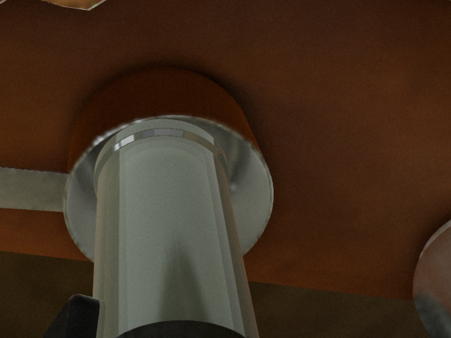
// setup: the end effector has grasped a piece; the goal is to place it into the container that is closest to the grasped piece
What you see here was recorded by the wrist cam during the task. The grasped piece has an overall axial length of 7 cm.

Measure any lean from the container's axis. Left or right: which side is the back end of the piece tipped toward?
Left
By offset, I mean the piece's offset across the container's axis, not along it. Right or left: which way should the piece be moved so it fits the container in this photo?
right
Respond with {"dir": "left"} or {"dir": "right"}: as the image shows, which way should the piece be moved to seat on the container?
{"dir": "right"}
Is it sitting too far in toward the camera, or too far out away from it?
Too far in toward the camera
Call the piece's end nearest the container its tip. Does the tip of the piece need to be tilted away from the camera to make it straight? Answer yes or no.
yes
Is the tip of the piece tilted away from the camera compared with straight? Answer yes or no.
no
